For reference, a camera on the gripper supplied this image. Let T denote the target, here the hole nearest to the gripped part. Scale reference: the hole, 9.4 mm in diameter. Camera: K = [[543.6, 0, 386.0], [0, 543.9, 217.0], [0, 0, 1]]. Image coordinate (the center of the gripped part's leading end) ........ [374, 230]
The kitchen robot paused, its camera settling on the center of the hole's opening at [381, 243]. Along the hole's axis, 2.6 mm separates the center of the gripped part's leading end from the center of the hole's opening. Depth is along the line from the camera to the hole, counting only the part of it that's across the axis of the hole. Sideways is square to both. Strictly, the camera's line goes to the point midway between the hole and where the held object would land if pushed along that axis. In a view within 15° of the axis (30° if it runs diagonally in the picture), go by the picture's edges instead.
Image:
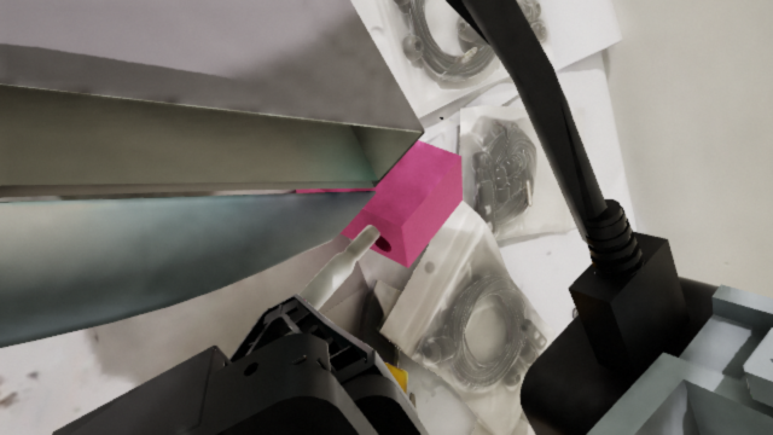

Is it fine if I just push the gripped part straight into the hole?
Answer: Not yet. Shift the gripped part 5.4 mm right and 9.1 mm to the far side. Then slide it straight in.
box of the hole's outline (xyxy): [371, 234, 391, 252]
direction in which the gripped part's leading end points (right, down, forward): [0.58, -0.64, 0.50]
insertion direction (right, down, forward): [0.58, -0.66, 0.48]
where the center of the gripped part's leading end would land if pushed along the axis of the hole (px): [378, 225]
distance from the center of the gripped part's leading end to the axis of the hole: 10.6 mm
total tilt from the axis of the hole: 2 degrees
